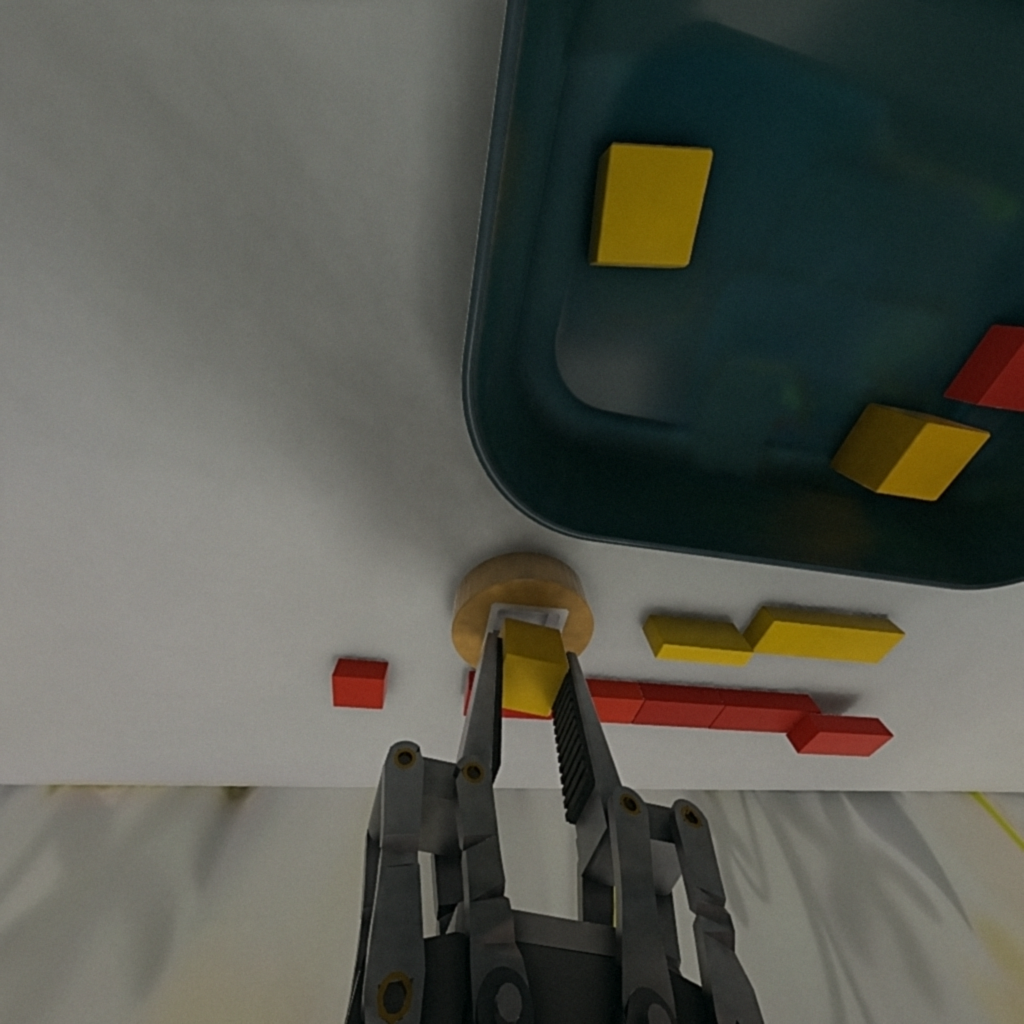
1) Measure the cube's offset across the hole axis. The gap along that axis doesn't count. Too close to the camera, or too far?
Too far.
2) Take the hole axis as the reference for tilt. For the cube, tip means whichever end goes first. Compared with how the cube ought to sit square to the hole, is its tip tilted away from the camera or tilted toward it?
Away from the camera
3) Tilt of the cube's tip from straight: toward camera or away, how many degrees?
Away, 12°
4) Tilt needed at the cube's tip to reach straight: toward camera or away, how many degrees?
Toward, 12°
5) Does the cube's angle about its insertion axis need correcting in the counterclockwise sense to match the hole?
Yes.
